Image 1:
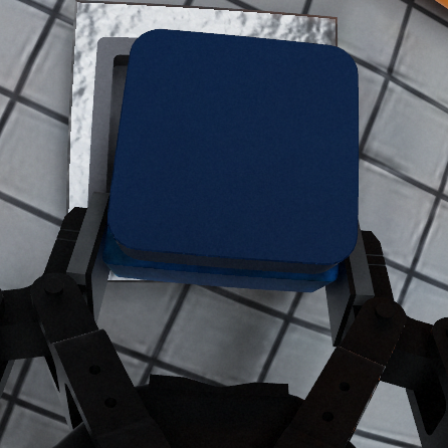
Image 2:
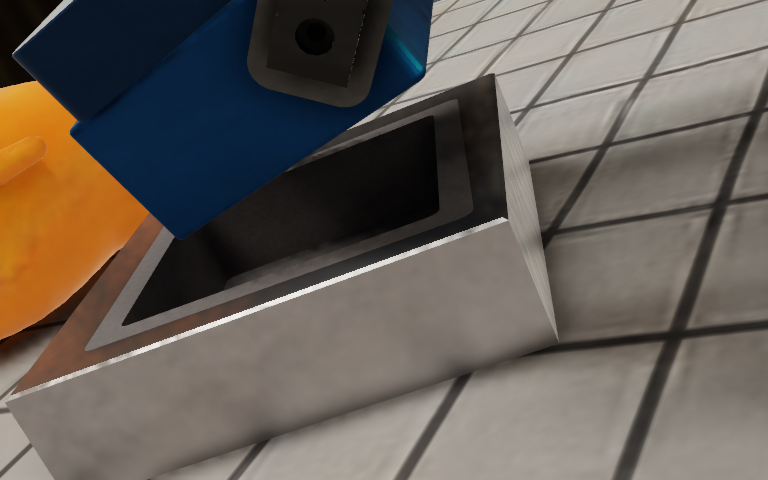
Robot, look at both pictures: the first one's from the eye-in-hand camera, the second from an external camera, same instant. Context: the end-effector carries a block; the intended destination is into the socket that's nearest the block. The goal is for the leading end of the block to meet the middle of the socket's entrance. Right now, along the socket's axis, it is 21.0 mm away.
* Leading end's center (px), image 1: [227, 190]
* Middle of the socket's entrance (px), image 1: [201, 149]
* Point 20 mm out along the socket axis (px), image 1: [210, 146]
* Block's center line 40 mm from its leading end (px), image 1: [236, 152]
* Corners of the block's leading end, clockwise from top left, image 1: [146, 85], [330, 110], [314, 302], [113, 276]
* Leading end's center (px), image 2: [317, 95]
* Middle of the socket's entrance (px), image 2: [294, 210]
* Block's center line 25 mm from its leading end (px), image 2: [240, 8]
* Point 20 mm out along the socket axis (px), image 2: [255, 131]
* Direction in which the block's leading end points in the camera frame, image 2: [0.63, 0.68, 0.38]
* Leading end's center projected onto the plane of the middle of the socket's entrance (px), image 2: [356, 179]
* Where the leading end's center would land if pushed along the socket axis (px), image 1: [215, 189]
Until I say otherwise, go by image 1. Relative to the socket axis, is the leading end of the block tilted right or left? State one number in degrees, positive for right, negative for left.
7
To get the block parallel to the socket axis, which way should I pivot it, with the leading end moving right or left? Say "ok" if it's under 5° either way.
Left
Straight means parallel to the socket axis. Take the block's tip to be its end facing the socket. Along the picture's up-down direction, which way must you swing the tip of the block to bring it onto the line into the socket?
Upward
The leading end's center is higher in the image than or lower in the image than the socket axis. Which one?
Lower
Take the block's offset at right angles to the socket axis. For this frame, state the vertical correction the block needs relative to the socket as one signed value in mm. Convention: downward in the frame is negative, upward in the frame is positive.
+14.7 mm
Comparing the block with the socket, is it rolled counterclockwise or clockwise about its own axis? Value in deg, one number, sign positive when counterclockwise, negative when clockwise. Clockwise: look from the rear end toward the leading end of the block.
-8
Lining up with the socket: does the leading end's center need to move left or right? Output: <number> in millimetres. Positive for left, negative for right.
5.4
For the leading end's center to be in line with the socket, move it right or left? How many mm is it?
Left, 5.4 mm
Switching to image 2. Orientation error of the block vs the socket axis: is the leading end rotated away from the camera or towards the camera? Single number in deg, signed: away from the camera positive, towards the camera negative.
3
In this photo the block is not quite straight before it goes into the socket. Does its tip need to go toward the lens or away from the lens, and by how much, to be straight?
Toward the lens, 3°
